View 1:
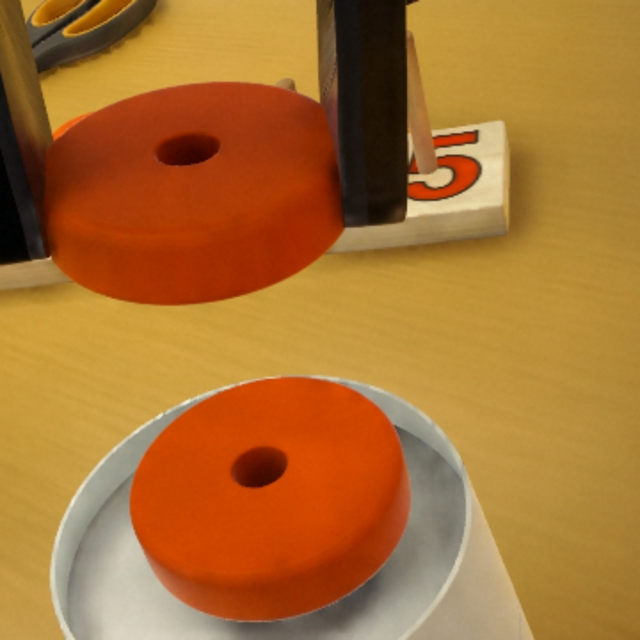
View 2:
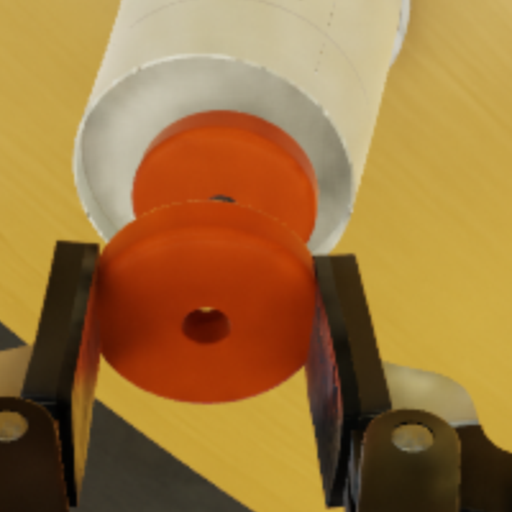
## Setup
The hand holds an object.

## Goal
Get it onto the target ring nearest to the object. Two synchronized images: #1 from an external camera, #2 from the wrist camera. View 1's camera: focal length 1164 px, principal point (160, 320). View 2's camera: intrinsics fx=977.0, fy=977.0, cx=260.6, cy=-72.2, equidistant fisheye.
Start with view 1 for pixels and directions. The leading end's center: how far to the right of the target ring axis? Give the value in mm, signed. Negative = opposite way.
3.2

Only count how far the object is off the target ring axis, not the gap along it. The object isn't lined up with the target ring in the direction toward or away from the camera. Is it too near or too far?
Too far

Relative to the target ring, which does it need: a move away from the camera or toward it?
toward

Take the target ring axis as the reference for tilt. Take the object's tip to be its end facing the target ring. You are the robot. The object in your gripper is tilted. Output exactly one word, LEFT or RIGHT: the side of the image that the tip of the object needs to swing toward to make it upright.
RIGHT

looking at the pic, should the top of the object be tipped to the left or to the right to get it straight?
left
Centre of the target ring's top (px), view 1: (258, 465)
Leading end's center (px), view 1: (198, 220)
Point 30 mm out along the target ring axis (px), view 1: (194, 289)
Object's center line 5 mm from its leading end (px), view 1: (192, 184)
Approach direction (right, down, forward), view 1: [0.30, 0.77, 0.57]
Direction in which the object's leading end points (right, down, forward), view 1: [0.15, 0.80, 0.59]
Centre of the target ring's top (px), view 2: (221, 212)
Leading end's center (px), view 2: (206, 288)
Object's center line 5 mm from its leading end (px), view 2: (206, 307)
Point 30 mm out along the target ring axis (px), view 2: (196, 306)
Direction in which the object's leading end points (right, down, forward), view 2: [-0.05, -0.31, 0.95]
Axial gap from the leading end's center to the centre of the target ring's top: 34.4 mm
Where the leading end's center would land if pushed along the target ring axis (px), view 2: (233, 180)
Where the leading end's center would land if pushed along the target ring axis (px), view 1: (268, 422)
